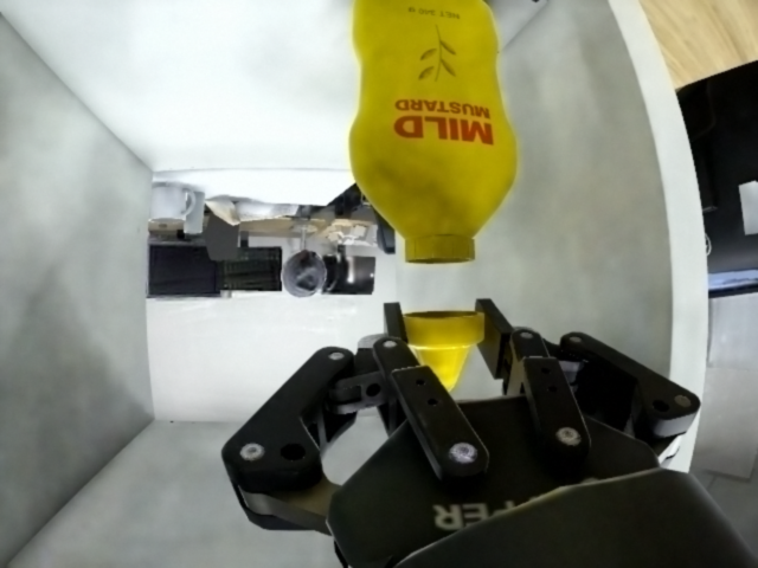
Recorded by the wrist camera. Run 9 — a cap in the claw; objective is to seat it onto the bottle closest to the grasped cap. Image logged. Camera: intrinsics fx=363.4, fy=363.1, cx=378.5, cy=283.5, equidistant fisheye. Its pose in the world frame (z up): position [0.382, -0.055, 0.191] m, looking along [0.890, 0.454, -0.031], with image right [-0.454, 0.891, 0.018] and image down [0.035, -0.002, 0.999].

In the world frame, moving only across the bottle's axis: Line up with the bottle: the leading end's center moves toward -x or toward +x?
+x

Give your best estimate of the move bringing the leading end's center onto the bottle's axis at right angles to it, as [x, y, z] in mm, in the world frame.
[5.1, 3.6, 0.0]

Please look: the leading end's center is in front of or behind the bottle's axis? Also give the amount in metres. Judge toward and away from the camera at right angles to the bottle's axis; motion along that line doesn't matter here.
Hard to tell from this view: probably between 0.0200 m in front and 0.0050 m behind. A closer look or another angle would help.

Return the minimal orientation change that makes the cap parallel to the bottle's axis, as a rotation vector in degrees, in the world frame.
[1, -1, 0]

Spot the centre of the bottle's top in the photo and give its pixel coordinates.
[439, 261]

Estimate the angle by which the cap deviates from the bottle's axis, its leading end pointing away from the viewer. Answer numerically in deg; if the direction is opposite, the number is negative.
-2

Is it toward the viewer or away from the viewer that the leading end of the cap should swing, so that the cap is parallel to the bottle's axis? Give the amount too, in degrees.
Away, 2°

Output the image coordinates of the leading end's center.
[441, 314]

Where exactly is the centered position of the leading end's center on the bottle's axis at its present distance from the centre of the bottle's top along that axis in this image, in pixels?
[440, 313]

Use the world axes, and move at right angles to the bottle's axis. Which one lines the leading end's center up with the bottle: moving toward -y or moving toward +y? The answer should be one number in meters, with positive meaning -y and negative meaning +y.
-0.0036

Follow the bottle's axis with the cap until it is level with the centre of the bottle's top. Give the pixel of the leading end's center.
[439, 259]
